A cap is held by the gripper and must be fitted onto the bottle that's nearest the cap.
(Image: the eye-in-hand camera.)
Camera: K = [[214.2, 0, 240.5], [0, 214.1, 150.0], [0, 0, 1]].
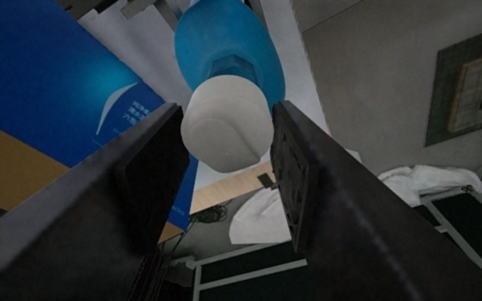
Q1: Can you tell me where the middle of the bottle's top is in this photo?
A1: (232, 92)

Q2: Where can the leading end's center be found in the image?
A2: (228, 113)

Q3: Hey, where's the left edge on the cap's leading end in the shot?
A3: (189, 113)

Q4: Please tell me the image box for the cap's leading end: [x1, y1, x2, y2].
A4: [189, 75, 267, 142]

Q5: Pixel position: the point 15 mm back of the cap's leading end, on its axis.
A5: (227, 136)

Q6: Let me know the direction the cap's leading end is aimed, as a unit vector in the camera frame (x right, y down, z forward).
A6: [-0.01, -0.67, 0.75]

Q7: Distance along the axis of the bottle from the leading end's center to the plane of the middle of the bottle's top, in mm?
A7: 15 mm

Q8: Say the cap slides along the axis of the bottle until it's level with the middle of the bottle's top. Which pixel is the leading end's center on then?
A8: (228, 96)

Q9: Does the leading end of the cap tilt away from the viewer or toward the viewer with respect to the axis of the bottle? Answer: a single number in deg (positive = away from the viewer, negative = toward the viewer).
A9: -2

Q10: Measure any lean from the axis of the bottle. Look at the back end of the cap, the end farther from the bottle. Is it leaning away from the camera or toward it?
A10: Away

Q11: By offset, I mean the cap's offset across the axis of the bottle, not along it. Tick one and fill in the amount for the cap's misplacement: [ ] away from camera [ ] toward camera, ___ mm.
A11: Away from camera, 2 mm

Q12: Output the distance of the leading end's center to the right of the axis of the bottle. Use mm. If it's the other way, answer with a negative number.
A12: -2

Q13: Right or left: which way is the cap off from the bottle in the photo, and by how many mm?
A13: Left, 2 mm
